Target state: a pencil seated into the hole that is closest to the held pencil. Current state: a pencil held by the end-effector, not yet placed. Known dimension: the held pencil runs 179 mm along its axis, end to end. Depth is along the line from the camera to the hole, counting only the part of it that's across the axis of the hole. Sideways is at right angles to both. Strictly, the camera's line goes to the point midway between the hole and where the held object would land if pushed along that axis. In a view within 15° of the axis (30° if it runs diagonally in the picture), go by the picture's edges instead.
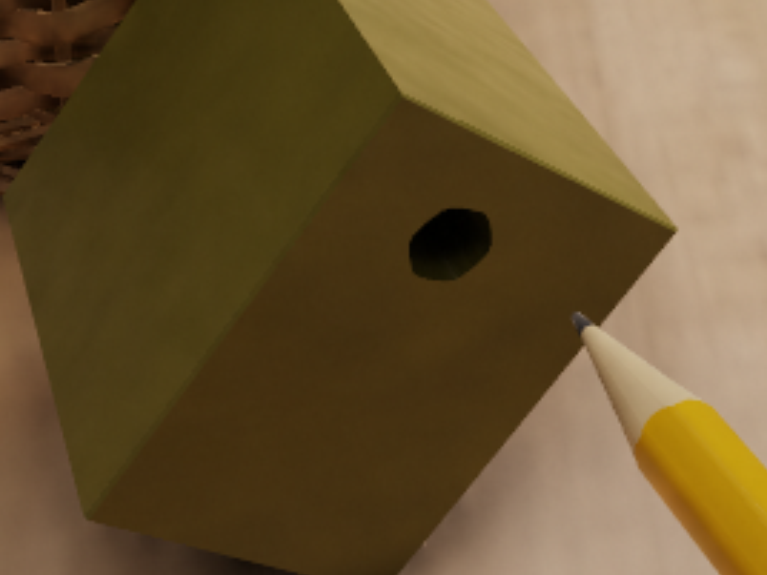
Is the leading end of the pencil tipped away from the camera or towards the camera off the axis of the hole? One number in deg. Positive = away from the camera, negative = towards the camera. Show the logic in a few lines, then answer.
Leading end at x=573, y=314
20 mm back along its center line: x=688, y=453
If it were straight, that would be at x=685, y=475
The difference has a component of 15.0 px towards the camera
At about 7.88 px/mm, that's 15.0 / 7.88 = 1.9 mm
Its rear end leans asin(1.9 / 20) = 5° that way, so its leading end points away from the camera
Answer: 5
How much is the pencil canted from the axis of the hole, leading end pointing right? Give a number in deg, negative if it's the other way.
-3
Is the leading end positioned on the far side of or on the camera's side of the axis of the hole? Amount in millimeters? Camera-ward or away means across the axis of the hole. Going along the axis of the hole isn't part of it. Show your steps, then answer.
Leading end at x=573, y=314, hole at x=450, y=245
Gap along the axis ≈ 20.6 mm
Pushed straight in, it lands at x=483, y=183
Its miss has a component of 33.4 px towards the camera
Scale that way ≈ 7.42 px/mm
Offset = 33.4 / 7.42 = 4.5 mm
Answer: 4.5 mm to the camera's side
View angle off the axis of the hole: 44°
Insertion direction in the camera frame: [-0.35, -0.49, 0.80]
